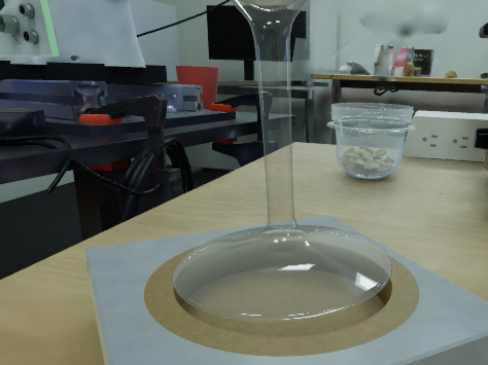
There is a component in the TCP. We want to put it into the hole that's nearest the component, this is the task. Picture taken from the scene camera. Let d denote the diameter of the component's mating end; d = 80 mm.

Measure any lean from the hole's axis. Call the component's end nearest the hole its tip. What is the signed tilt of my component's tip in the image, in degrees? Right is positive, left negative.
3°

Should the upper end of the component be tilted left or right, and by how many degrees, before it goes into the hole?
Right, 3 degrees

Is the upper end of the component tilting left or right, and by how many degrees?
Left, 3 degrees
